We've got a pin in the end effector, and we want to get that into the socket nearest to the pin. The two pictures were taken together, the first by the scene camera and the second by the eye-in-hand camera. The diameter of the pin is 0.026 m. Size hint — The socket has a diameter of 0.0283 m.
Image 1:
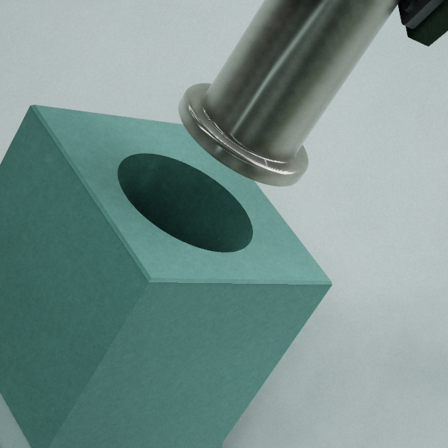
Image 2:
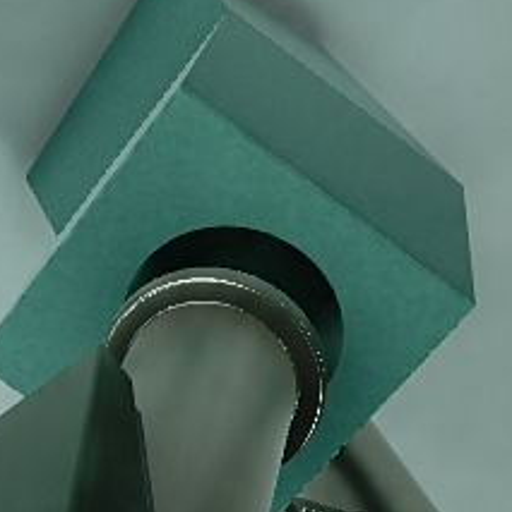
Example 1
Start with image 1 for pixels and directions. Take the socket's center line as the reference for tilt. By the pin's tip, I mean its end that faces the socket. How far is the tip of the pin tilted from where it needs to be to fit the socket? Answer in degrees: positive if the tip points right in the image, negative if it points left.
-1.5°
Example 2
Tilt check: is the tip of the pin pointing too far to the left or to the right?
left
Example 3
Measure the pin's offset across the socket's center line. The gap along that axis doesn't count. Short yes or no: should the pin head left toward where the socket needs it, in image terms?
Yes
